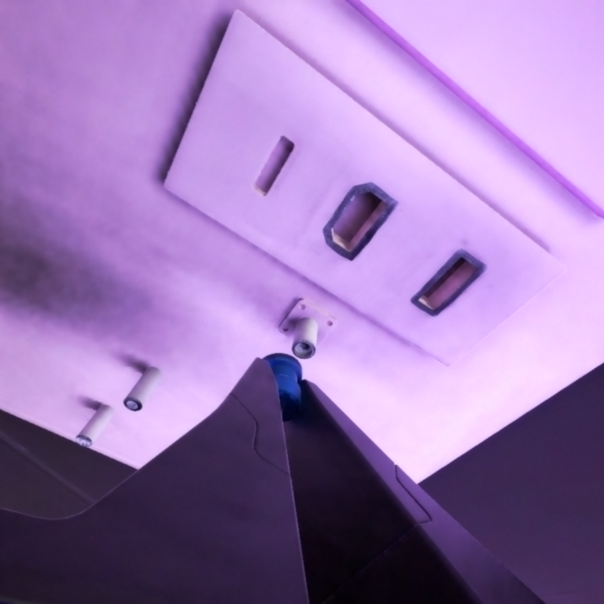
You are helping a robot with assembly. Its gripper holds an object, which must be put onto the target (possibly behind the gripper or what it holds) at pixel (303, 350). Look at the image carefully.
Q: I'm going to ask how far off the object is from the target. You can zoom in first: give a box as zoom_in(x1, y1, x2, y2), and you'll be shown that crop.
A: zoom_in(230, 300, 360, 430)
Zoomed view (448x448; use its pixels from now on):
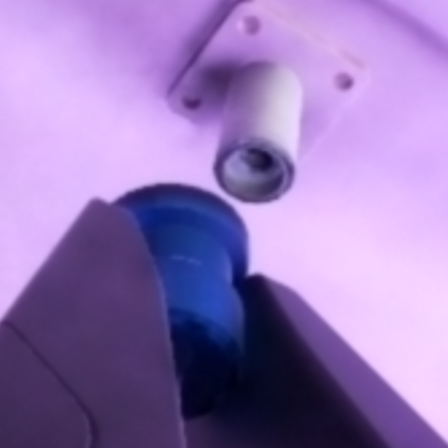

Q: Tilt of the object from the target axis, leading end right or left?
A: Left

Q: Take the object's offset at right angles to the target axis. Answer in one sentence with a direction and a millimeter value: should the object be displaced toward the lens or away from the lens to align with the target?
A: It should be displaced 3.8 mm away from the lens.

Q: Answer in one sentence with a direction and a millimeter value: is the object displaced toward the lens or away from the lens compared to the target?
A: It is displaced 3.8 mm toward the lens.

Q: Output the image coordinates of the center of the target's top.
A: [253, 173]

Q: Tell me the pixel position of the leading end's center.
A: [171, 240]

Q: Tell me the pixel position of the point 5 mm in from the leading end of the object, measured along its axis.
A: [168, 280]

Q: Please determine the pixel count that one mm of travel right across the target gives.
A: 9.8

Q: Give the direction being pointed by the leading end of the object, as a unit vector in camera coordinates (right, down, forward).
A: [0.00, -0.51, 0.86]

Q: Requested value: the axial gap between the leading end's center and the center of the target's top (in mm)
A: 16.1 mm

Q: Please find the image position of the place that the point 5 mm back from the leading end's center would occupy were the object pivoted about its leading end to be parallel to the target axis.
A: [163, 280]

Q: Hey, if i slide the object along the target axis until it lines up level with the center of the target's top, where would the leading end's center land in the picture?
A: [195, 133]

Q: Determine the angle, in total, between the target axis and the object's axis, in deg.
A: 6 deg
